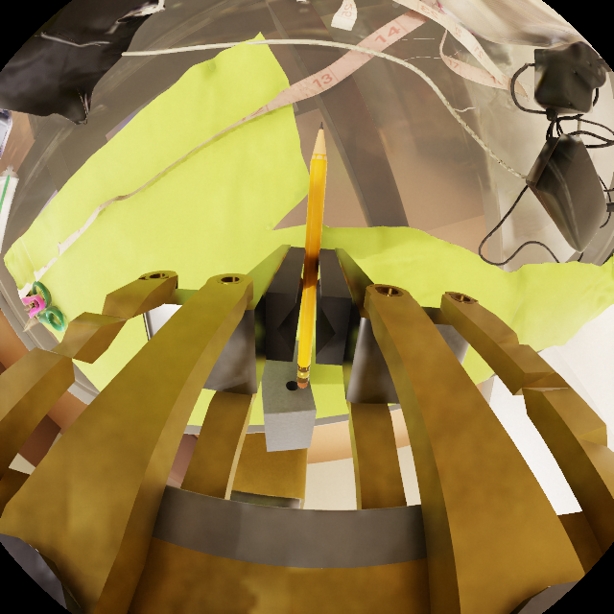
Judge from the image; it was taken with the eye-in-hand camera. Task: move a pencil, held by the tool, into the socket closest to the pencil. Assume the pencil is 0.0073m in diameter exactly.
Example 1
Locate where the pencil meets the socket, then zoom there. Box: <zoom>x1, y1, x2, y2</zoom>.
<zoom>260, 330, 360, 430</zoom>
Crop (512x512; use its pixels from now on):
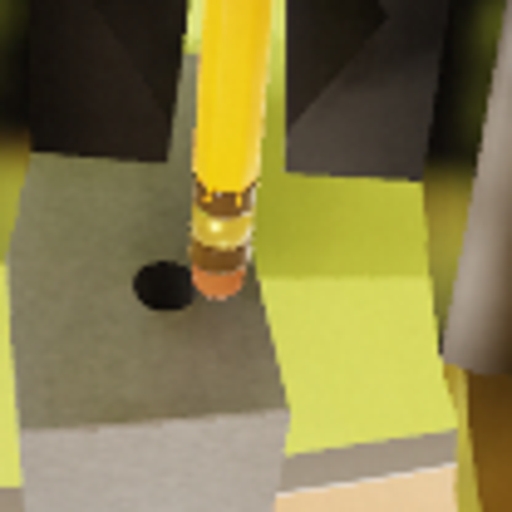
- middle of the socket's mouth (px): [166, 286]
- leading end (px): [217, 287]
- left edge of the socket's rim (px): [132, 283]
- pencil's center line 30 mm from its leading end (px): [232, 87]
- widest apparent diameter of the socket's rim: 67 px
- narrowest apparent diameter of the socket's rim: 50 px
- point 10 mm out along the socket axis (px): [168, 232]
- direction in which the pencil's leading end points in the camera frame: [-0.06, 0.90, 0.44]
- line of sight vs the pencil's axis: 47 degrees
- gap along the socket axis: 3.0 mm
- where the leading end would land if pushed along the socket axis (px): [215, 302]
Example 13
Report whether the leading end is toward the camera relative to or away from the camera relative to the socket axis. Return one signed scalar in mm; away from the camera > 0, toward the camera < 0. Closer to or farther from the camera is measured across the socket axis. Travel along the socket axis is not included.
-2.1
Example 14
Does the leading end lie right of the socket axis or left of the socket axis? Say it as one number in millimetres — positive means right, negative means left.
6.3
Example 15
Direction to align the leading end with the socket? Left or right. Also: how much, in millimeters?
left, 6.3 mm
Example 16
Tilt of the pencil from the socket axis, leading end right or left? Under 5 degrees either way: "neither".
neither
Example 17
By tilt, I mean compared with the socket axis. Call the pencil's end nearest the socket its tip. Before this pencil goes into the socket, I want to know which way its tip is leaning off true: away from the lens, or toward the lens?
Toward the lens
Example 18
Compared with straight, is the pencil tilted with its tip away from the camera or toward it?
It's tilted with its tip toward the camera.
